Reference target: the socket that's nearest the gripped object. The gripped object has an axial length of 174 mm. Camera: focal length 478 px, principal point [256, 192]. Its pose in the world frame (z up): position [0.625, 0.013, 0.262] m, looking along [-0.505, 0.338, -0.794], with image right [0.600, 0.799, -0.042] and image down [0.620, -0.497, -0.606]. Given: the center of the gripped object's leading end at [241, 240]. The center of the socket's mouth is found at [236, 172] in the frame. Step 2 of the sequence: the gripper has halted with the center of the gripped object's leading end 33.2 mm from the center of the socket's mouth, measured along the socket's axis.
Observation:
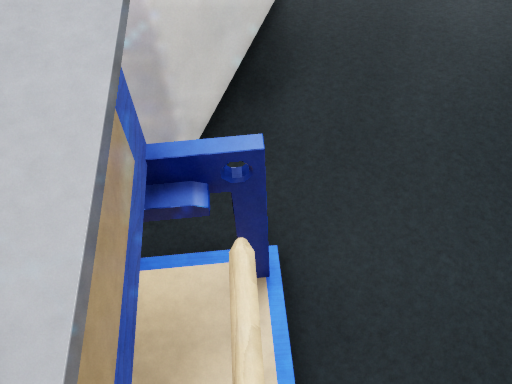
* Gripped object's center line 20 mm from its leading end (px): [243, 294]
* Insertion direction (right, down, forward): [-0.08, -0.80, 0.60]
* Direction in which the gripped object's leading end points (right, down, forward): [-0.06, -0.71, 0.70]
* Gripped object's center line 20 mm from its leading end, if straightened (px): [245, 298]
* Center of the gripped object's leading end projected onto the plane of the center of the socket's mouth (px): [234, 161]
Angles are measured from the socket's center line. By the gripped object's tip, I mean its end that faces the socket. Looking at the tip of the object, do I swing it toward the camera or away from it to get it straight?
Toward
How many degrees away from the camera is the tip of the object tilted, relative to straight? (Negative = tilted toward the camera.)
8°
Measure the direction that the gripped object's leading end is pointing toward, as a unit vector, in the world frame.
[-0.83, 0.54, -0.12]
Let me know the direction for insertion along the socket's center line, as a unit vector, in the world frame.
[-0.85, 0.53, 0.01]
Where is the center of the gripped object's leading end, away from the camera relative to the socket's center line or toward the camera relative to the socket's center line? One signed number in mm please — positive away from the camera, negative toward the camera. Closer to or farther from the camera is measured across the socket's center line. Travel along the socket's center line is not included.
-6.2
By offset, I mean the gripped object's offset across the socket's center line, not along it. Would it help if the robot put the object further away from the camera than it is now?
Yes
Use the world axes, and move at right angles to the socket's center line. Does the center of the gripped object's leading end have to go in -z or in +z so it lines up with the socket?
-z
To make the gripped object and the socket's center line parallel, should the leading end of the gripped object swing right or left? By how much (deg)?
Left, 1°
